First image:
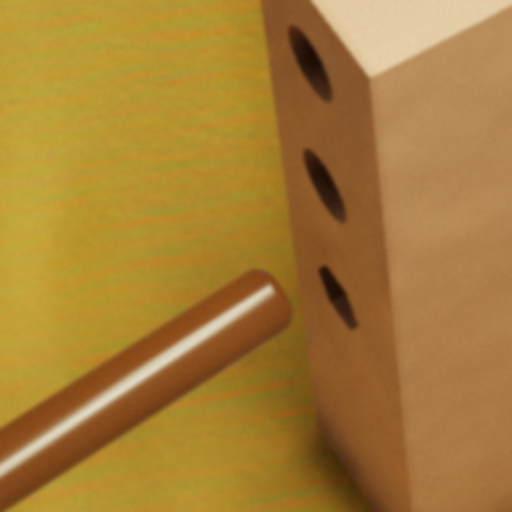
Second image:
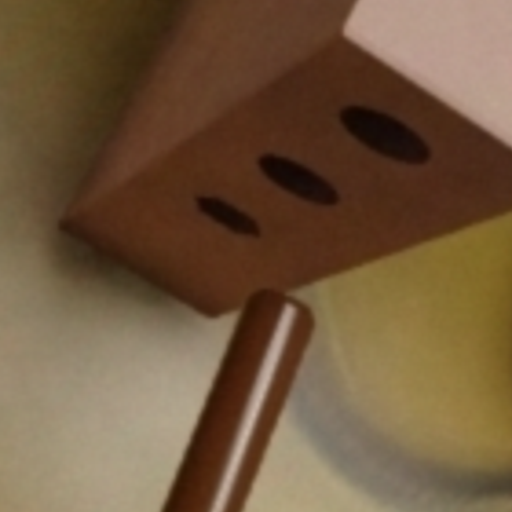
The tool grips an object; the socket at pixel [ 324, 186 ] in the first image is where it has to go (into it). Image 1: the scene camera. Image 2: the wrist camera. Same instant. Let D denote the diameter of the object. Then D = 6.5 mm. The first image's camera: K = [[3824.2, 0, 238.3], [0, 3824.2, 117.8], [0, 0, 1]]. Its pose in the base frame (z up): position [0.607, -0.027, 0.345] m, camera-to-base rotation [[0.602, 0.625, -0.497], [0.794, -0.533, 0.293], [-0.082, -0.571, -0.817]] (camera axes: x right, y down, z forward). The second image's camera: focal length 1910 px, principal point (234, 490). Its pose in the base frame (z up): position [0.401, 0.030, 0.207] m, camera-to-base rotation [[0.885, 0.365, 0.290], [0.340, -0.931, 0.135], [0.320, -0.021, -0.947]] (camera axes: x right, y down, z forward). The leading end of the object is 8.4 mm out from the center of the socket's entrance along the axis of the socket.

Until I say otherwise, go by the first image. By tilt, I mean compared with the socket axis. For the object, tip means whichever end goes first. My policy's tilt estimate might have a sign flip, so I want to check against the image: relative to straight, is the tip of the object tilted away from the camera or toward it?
The tip is tilted away from the camera.

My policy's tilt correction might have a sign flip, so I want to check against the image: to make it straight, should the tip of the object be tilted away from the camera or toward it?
The tip should be tilted toward the camera.

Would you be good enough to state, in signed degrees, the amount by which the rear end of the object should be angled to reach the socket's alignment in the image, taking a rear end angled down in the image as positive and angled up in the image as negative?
-5°

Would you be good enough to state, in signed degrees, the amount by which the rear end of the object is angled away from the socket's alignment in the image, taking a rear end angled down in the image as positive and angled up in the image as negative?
+5°

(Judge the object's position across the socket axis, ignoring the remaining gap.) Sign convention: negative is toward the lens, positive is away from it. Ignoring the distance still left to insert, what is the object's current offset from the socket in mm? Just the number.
1.2

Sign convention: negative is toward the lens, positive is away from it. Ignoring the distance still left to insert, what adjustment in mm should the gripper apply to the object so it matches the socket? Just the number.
-1.2

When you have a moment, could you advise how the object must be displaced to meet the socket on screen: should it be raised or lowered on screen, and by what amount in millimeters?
Raised, 6.6 mm

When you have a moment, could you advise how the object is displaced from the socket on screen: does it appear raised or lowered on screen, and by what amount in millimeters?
Lowered, 6.6 mm
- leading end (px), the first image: (276, 293)
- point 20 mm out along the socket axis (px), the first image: (133, 286)
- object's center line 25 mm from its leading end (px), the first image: (49, 440)
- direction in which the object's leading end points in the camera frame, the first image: [0.81, -0.51, 0.29]
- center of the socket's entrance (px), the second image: (297, 180)
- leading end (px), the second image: (284, 301)
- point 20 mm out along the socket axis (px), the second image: (189, 385)
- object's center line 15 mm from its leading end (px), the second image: (222, 460)
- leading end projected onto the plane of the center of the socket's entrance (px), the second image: (327, 219)
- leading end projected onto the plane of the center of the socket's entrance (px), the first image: (355, 251)
